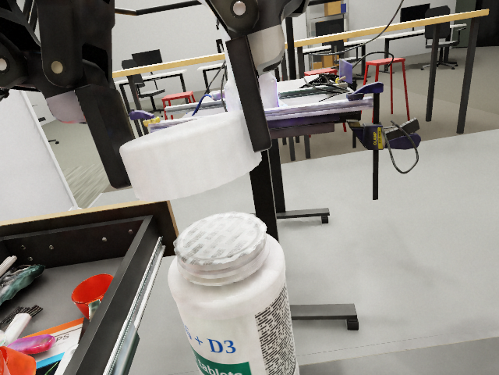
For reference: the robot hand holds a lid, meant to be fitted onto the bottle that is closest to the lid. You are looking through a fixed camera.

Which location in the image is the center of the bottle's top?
(219, 233)

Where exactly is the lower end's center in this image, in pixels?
(200, 174)

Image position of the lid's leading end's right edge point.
(260, 155)

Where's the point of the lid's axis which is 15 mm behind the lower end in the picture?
(188, 138)

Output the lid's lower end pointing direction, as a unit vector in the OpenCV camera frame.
[0.25, 0.92, 0.31]

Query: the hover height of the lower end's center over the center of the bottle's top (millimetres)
28 mm

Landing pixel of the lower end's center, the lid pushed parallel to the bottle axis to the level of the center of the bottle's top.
(213, 232)

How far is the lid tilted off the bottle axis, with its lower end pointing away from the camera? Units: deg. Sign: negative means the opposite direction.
-7

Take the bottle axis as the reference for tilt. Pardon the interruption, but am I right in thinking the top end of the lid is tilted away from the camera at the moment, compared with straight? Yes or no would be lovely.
Yes

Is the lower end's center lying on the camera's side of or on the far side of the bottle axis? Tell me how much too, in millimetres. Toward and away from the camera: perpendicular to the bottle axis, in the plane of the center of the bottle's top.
far side, 2 mm

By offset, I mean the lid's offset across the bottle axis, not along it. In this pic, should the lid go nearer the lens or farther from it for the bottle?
Nearer

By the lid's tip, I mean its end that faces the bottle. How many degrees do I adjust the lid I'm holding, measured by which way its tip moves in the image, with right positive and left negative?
-5°

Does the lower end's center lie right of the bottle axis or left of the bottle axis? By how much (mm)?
left, 2 mm

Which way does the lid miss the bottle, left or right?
left

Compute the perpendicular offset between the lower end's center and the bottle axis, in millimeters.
3 mm
